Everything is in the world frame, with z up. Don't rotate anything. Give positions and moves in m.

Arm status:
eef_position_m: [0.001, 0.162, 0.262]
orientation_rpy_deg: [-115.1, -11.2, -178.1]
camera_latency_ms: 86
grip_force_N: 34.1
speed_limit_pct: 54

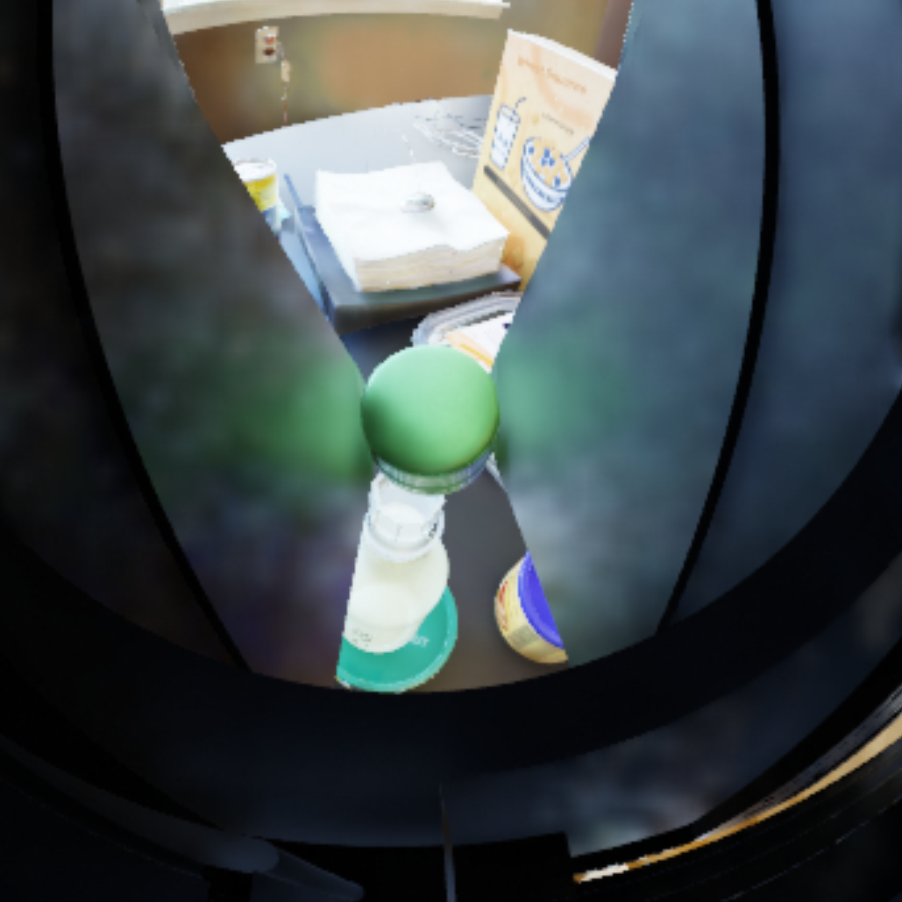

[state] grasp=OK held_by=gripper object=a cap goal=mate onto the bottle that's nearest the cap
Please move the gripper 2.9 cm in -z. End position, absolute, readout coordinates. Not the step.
[0.001, 0.162, 0.233]

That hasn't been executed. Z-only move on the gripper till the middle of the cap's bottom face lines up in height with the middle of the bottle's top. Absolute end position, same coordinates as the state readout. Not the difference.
[0.001, 0.162, 0.225]
